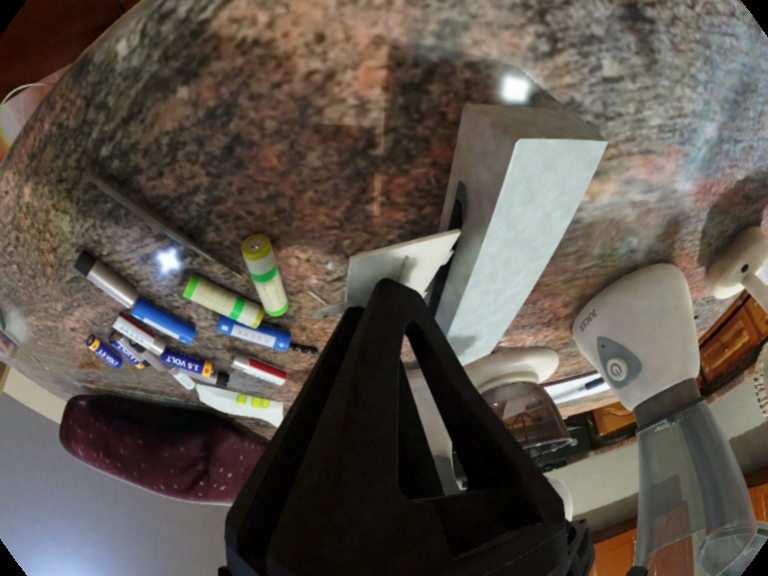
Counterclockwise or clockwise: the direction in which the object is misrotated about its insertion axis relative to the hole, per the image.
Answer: clockwise

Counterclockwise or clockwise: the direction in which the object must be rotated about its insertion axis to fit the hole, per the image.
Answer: counterclockwise

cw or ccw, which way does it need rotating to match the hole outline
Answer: ccw

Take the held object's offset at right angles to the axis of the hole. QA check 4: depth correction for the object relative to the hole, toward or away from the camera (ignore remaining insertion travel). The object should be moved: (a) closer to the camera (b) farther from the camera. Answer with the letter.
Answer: a

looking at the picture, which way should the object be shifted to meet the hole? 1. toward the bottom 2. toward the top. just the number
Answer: 2
